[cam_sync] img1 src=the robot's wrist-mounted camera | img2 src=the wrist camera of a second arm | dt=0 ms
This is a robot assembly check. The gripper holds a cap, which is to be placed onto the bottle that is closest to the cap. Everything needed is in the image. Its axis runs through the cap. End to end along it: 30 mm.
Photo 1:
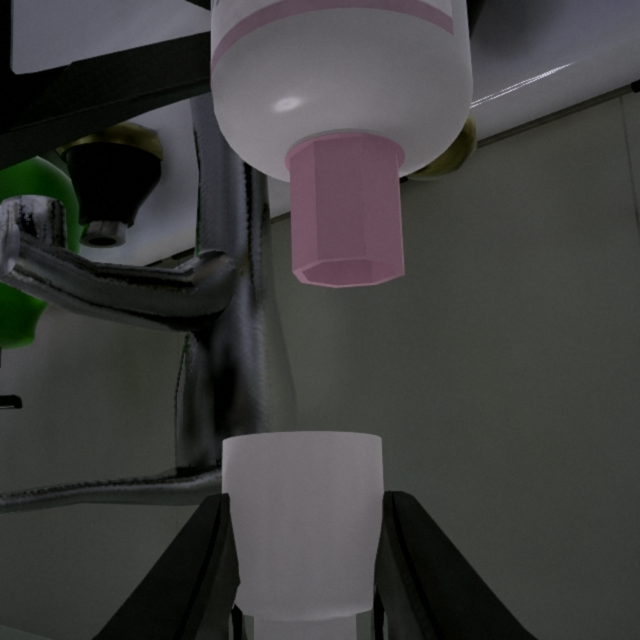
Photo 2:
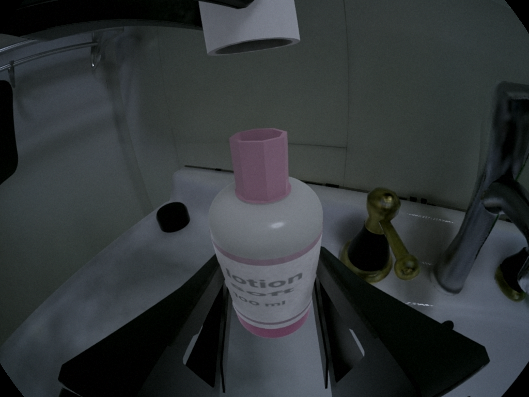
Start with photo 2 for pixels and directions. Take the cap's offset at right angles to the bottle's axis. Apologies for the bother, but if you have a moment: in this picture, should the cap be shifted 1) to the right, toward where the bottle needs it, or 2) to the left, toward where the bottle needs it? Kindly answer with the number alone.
2

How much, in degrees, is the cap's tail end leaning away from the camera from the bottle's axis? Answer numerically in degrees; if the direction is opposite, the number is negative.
-2

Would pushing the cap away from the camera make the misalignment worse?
No

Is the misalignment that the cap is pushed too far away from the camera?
No

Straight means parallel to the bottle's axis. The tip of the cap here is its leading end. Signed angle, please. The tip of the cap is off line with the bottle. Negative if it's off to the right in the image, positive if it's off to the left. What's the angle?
-4°

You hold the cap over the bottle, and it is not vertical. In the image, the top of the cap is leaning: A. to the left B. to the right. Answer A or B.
A
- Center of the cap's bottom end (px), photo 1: (302, 440)
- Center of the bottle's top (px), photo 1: (349, 273)
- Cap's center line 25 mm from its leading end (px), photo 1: (305, 621)
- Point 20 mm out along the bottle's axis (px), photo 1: (355, 398)
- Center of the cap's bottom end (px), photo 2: (253, 46)
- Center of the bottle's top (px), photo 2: (258, 134)
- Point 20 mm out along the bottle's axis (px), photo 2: (252, 71)
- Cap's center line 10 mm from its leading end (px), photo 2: (248, 12)
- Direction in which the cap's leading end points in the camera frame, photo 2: [0.14, 0.83, 0.54]
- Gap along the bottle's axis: 26.3 mm
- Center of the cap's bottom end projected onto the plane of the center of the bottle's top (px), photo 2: (261, 141)
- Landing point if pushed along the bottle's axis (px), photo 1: (297, 271)

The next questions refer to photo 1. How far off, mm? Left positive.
8.3 mm

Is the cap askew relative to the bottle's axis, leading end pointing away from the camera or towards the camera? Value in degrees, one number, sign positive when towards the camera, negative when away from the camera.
-4

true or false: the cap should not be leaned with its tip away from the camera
true
